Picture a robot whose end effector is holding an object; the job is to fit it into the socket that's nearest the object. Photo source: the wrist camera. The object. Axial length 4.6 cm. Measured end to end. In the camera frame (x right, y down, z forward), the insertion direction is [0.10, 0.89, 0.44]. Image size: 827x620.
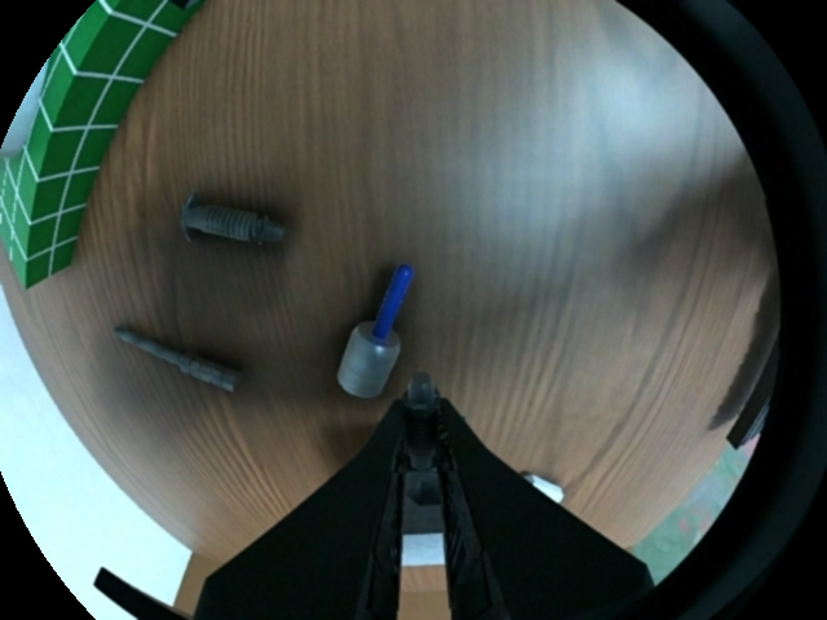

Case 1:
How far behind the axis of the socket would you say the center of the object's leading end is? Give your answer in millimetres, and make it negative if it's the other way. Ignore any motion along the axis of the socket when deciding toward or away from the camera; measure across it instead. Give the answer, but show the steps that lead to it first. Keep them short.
Leading end at (421, 460), socket at (433, 492)
Gap along the axis ≈ 20.9 mm
Pushed straight in, it lands at (425, 487)
Its miss has a component of 5.9 px away from the viewer
Scale that way ≈ 1.96 px/mm
Offset = 5.9 / 1.96 = 3.0 mm
So: 3.0
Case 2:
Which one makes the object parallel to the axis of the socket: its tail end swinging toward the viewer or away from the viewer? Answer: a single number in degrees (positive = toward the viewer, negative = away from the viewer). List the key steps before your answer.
Leading end at (421, 460)
30 mm back along its center line: (421, 414)
If it were straight, that would be at (412, 403)
The difference has a component of 10.5 px toward the viewer
At about 2.28 px/mm, that's 10.5 / 2.28 = 4.6 mm
Its tail end leans asin(4.6 / 30) = 9° that way, so its leading end points away from the viewer
So: -9
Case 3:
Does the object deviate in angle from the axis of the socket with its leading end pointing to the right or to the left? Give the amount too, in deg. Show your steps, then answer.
Leading end at (421, 460)
30 mm back along its center line: (421, 414)
If it were straight, that would be at (412, 403)
The difference has a component of 7.2 px to the right
At about 3.33 px/mm, that's 7.2 / 3.33 = 2.2 mm
Its tail end leans asin(2.2 / 30) = 4° that way, so its leading end points to the left
So: left, 4 degrees
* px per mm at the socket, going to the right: 2.4
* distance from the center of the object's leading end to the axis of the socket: 4.3 mm
